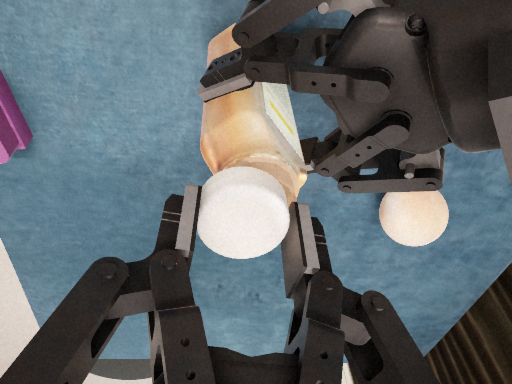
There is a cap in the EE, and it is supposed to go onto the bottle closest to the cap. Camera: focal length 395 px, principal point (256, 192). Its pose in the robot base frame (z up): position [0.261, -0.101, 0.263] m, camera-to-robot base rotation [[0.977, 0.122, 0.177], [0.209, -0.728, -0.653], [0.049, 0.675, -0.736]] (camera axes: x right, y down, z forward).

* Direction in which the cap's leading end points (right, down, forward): [-0.07, -0.56, 0.82]
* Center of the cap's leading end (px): (242, 204)
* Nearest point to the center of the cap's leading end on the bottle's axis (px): (260, 211)
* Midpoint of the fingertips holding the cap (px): (243, 216)
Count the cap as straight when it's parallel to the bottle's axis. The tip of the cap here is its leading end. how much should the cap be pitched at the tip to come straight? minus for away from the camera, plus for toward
+8.1°
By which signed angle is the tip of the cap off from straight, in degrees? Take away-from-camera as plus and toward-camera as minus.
+8.1°
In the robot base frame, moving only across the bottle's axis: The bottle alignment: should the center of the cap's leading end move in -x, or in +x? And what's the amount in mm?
+x, 9.2 mm
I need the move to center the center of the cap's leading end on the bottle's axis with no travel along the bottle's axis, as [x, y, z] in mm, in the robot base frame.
[9.2, -3.2, 0.0]
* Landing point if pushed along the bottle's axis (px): (241, 196)
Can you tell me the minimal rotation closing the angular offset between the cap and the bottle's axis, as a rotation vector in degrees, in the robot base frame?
[8, 1, 0]
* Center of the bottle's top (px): (259, 203)
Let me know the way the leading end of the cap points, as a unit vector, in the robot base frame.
[0.01, -0.14, -0.99]
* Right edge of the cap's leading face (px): (286, 200)
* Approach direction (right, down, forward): [-0.05, -0.68, 0.74]
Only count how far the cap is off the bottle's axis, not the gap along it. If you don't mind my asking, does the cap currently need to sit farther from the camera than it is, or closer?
farther
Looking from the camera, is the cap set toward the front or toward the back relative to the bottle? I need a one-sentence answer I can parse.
It is set toward the front.
